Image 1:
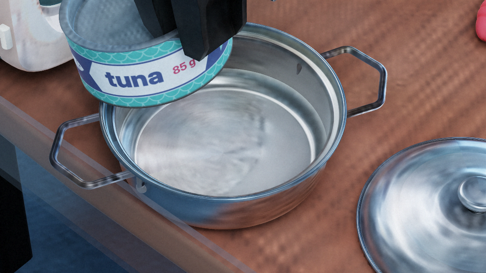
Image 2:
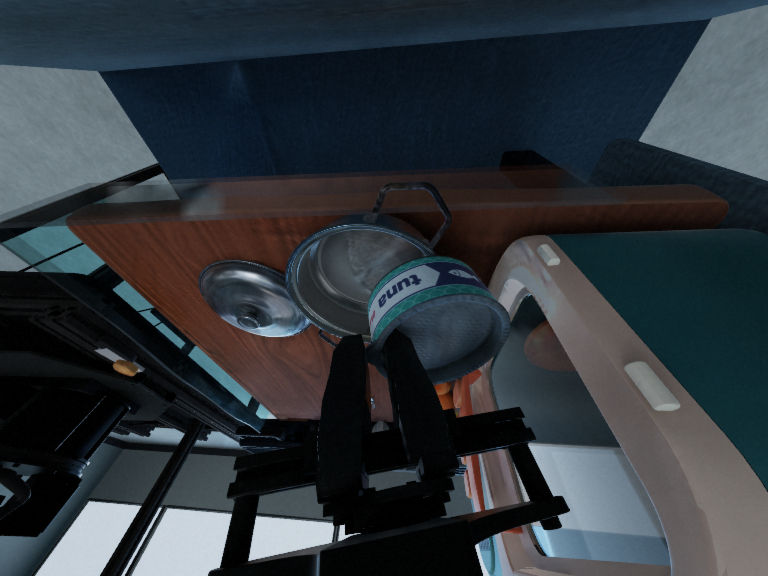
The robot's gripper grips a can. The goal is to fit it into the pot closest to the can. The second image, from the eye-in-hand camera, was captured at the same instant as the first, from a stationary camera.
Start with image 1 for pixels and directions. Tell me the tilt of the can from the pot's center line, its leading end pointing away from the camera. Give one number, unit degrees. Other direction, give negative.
-6
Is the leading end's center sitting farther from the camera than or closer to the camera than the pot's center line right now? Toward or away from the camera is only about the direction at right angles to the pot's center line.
farther
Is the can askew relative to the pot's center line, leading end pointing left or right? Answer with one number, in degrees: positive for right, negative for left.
13
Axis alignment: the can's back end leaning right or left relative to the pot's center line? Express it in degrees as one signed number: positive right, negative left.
-13
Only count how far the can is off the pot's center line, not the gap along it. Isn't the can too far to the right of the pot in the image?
No
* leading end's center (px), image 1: (157, 56)
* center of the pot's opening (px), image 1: (223, 104)
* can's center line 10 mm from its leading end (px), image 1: (151, 38)
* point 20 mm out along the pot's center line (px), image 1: (223, 70)
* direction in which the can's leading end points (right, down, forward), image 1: [0.21, 0.72, 0.67]
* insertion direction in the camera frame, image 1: [-0.01, 0.67, 0.75]
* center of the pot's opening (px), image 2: (367, 298)
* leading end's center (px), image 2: (423, 303)
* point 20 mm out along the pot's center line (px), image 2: (363, 323)
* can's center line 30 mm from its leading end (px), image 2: (441, 345)
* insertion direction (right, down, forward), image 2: [0.06, -0.69, 0.72]
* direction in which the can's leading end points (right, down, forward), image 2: [-0.16, -0.61, 0.78]
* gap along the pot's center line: 7.8 mm
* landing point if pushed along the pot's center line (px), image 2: (422, 294)
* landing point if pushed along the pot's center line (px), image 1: (157, 70)
